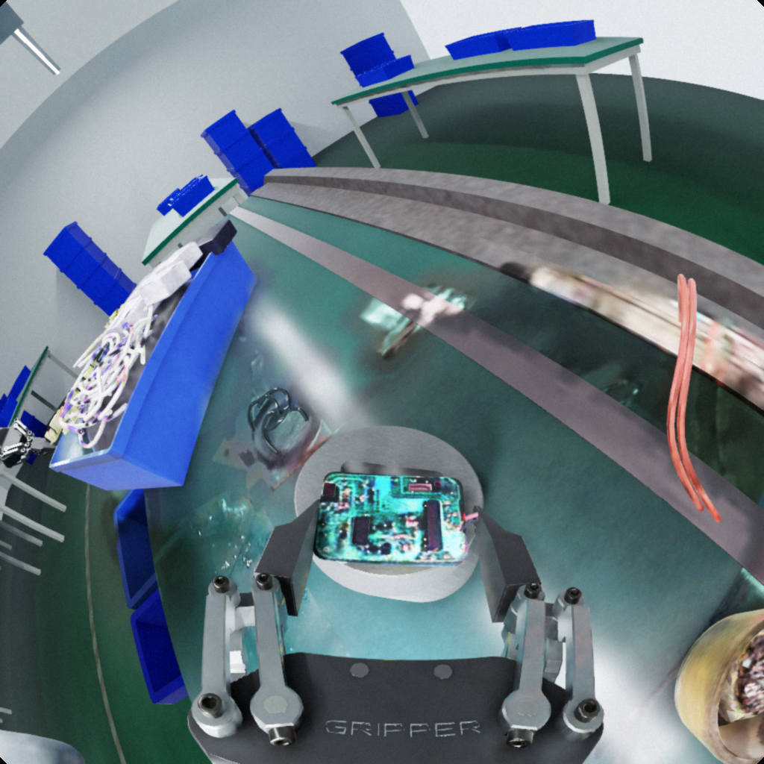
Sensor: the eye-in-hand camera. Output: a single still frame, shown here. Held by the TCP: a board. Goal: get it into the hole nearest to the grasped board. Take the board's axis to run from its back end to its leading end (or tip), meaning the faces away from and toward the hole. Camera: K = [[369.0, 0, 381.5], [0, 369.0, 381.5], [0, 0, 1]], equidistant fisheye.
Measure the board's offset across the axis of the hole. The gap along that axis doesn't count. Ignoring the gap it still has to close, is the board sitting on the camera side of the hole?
Yes

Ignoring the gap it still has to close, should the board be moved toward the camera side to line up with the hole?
No

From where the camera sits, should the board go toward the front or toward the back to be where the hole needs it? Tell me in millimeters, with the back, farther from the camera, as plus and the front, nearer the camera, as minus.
+34.9 mm

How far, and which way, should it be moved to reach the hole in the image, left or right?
3.6 mm left

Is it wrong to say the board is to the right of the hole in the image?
No

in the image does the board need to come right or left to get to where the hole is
left

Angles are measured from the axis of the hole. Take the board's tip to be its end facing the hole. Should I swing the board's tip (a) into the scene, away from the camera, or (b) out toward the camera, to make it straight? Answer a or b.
b
